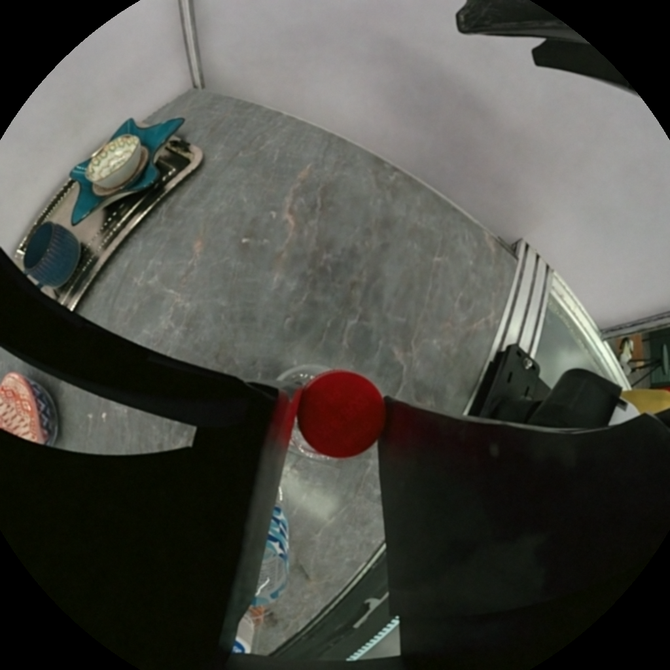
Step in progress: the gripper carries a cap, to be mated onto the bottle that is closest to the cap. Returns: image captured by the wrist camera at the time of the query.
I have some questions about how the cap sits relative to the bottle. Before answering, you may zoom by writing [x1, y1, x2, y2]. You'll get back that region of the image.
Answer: [220, 330, 400, 510]
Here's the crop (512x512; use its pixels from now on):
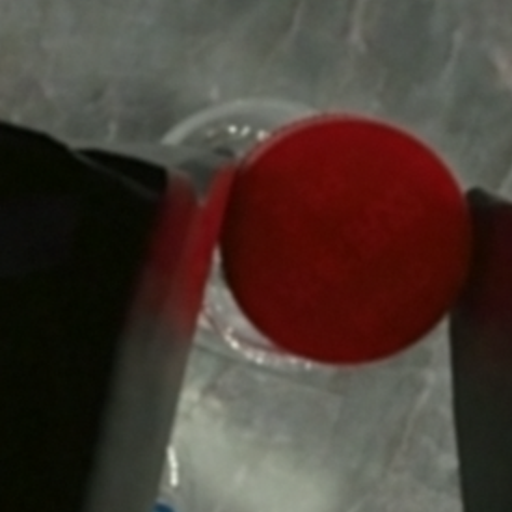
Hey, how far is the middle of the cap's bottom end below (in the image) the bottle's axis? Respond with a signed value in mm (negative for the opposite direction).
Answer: -7.7
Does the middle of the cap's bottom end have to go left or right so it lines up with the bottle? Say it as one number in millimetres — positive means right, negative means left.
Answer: -4.0
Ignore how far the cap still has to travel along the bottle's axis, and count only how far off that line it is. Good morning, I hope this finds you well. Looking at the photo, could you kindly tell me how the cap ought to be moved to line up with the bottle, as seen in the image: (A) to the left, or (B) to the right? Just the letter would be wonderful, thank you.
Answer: A
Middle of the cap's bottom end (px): [337, 231]
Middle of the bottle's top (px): [296, 282]
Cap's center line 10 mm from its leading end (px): [349, 246]
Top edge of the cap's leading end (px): [338, 113]
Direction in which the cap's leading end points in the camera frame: [-0.11, 0.12, 0.99]
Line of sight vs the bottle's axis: 12°
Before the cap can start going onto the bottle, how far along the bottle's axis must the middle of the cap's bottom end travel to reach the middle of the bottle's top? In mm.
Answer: Unclear from nearly end-on: roughly 5 to 16 mm. A side view would settle it.
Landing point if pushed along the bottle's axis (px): [326, 224]
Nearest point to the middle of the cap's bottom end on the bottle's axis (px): [304, 294]
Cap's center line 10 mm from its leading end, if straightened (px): [352, 241]
